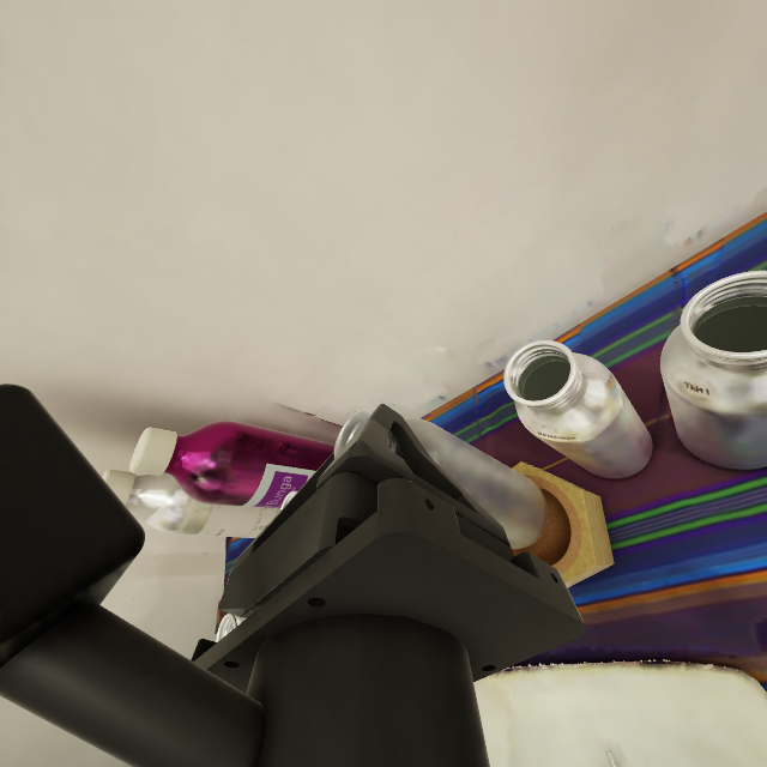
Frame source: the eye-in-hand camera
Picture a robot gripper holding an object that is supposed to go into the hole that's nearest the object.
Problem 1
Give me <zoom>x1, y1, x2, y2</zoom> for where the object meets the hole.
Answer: <zoom>420, 410, 620, 610</zoom>
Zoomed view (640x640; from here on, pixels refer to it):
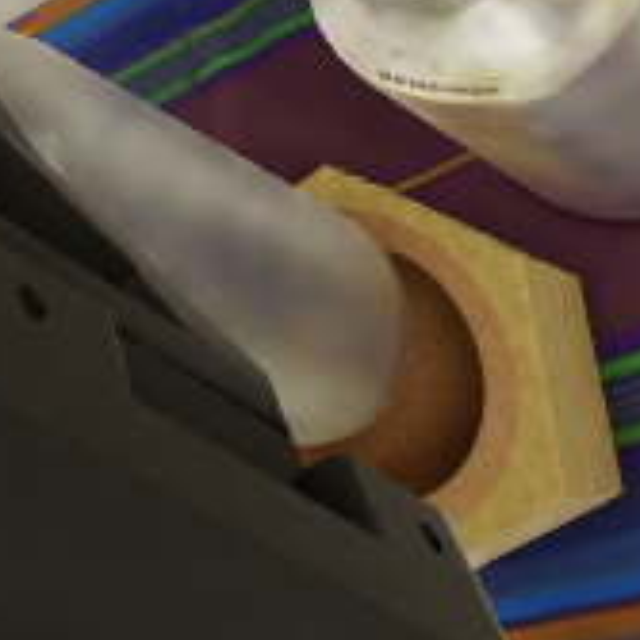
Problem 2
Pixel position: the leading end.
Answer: [297, 320]
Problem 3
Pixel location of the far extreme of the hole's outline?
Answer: [231, 346]
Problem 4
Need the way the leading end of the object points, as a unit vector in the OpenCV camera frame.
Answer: [0.74, 0.43, 0.52]
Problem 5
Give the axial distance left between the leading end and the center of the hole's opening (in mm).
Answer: 9 mm
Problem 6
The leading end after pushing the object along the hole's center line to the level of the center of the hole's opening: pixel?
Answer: [315, 323]
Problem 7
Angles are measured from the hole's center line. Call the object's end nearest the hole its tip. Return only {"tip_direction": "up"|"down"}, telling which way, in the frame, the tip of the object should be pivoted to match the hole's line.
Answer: {"tip_direction": "up"}
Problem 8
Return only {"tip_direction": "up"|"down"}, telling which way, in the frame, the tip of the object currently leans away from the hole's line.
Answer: {"tip_direction": "down"}
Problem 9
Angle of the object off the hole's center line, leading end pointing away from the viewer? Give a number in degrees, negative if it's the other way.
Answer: -5
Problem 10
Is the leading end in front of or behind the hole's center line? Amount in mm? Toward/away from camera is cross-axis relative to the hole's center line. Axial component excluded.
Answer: Behind, 8 mm
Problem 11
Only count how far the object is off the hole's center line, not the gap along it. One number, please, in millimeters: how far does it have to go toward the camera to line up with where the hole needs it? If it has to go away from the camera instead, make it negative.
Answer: +8 mm
